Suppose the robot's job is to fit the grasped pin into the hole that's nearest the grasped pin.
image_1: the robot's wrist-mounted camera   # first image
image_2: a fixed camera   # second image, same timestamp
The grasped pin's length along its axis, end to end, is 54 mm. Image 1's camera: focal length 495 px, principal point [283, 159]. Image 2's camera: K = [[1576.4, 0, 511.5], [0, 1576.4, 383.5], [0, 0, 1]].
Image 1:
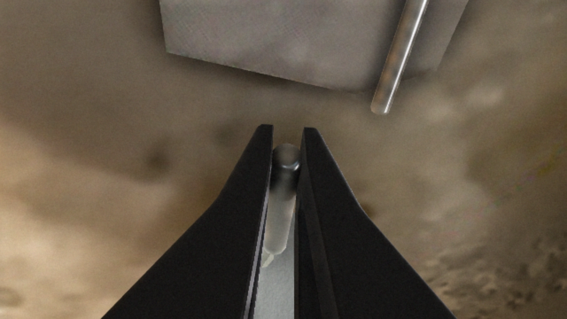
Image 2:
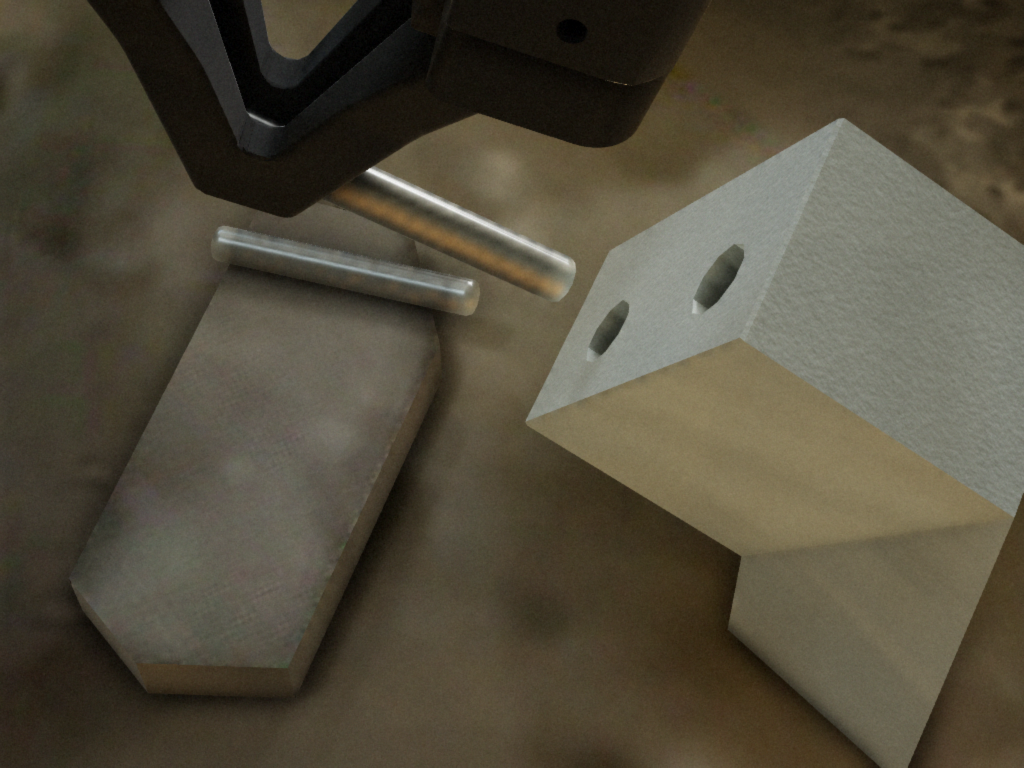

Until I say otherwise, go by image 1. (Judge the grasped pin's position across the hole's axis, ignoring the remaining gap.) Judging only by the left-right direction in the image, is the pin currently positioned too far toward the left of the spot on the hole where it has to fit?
No
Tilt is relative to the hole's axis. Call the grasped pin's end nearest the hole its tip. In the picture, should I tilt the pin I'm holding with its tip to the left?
Yes
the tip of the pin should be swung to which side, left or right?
left
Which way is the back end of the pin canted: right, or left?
It's canted left.
